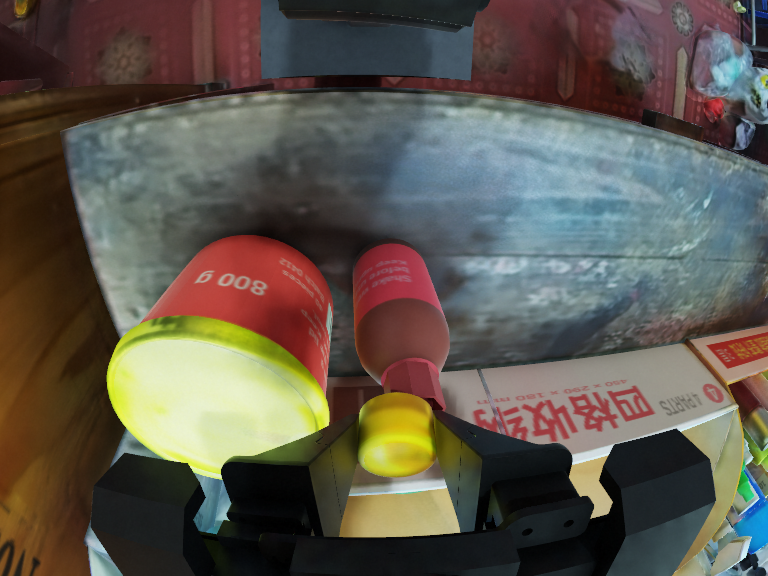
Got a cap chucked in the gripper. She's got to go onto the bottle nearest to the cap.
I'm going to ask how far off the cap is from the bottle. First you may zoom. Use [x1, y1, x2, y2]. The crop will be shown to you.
[310, 330, 490, 510]
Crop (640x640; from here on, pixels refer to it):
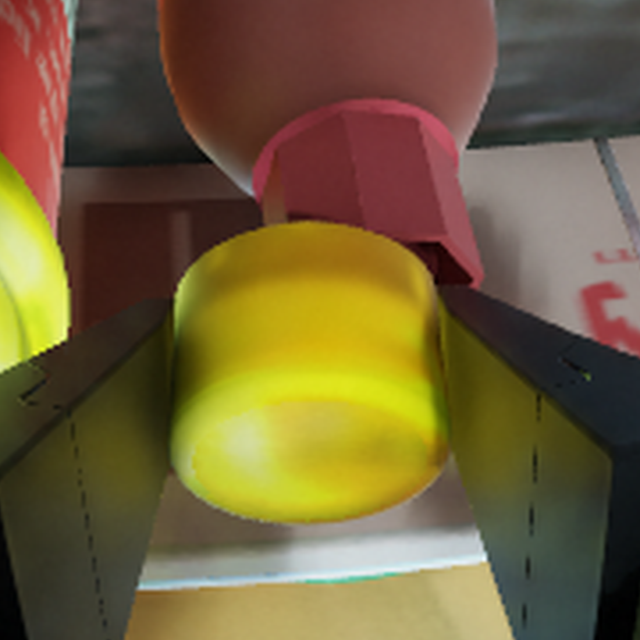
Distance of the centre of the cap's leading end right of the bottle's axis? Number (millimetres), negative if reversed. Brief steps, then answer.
Leading end at (306, 296), bottle at (380, 297)
Gap along the axis ≈ 2.2 mm
Pushed straight on, it lands at (304, 284)
Its miss has a component of 72.2 px left
Scale that way ≈ 7.47 px/mm
Offset = 72.2 / 7.47 = 9.7 mm
Answer: -9.7
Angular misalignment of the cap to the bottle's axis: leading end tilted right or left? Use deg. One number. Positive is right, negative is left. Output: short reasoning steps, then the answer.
Leading end at (306, 296)
20 mm back along its center line: (309, 421)
If it were straight, that would be at (324, 420)
The difference has a component of 14.8 px left
At about 8.24 px/mm, that's 14.8 / 8.24 = 1.8 mm
Its rear end leans asin(1.8 / 20) = 5° that way, so its leading end points right
Answer: +5
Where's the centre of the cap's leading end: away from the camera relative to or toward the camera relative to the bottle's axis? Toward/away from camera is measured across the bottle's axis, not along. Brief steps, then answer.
Leading end at (306, 296), bottle at (380, 297)
Gap along the axis ≈ 2.2 mm
Pushed straight on, it lands at (304, 284)
Its miss has a component of 26.2 px toward the camera
Scale that way ≈ 4.6 px/mm
Offset = 26.2 / 4.6 = 5.7 mm
Answer: toward
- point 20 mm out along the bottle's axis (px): (403, 417)
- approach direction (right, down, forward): [-0.09, -0.53, 0.85]
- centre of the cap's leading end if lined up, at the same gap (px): (382, 310)
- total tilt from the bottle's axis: 5 degrees
